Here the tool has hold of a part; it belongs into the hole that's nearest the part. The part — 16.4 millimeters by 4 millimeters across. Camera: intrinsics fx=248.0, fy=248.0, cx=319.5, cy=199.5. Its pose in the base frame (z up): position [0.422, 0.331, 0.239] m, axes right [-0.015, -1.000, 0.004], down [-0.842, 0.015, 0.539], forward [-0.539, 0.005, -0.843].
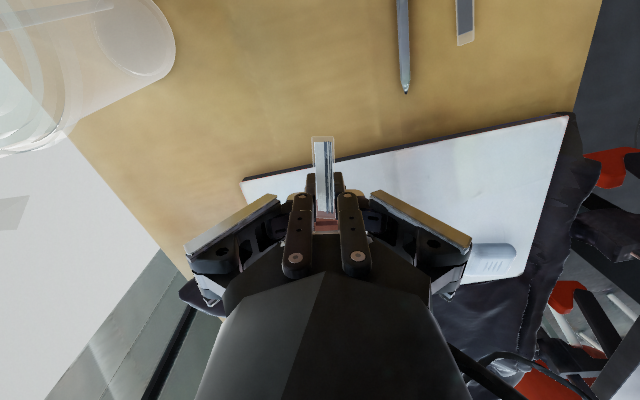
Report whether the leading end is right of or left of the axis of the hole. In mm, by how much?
0.2 mm left
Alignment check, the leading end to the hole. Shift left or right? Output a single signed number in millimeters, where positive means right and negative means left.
0.2
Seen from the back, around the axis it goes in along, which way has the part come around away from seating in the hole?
Clockwise
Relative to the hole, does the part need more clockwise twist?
No.
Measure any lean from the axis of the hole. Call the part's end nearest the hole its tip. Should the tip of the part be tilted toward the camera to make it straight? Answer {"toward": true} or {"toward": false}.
{"toward": false}
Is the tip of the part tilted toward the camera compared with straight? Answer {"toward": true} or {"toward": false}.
{"toward": true}
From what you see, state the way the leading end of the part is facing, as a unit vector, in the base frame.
[-0.99, -0.03, 0.13]
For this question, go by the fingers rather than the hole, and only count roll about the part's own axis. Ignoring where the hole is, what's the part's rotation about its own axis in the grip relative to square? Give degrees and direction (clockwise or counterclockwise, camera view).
12° clockwise
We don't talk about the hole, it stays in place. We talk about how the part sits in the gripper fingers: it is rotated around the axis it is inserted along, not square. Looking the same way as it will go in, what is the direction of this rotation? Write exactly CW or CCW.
CW
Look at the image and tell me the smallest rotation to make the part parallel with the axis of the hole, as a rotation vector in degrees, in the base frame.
[0, -7, 0]
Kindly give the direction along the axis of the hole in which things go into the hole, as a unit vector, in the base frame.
[-1.00, -0.03, 0.00]
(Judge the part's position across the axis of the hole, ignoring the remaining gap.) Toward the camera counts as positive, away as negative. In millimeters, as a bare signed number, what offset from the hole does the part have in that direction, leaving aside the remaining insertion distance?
-2.1
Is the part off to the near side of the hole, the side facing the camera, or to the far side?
far
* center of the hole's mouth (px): (326, 223)
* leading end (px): (326, 217)
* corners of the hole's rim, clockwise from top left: (315, 221), (337, 220), (337, 225), (315, 225)
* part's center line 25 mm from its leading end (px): (324, 190)
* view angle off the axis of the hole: 52°
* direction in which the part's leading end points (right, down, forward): [0.05, 0.90, 0.43]
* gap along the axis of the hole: 4.2 mm
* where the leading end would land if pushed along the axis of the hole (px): (326, 221)
